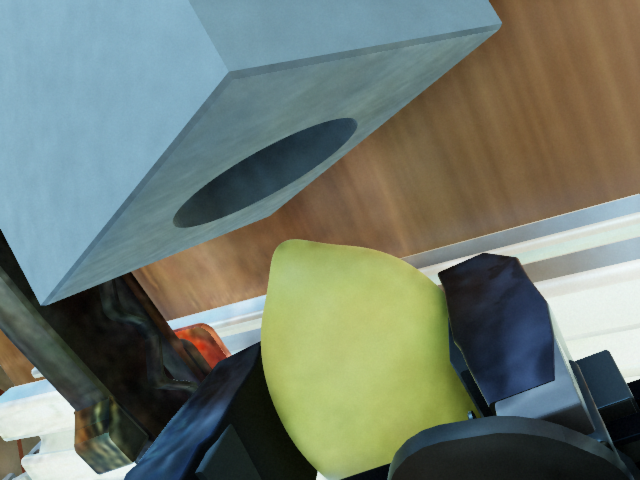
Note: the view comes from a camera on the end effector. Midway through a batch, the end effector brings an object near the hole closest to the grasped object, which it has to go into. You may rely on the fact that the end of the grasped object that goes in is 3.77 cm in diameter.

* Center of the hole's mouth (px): (267, 175)
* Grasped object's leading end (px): (281, 243)
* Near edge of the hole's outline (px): (256, 152)
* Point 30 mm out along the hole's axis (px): (345, 314)
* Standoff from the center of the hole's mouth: 12.4 mm
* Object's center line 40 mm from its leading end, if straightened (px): (387, 432)
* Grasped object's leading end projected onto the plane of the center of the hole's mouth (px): (249, 186)

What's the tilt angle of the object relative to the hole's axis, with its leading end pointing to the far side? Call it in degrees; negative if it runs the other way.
-9

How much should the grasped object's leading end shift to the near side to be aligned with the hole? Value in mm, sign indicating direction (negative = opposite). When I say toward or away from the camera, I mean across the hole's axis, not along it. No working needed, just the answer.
0.9

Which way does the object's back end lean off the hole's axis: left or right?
Right

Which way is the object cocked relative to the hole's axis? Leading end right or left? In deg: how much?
Left, 7°
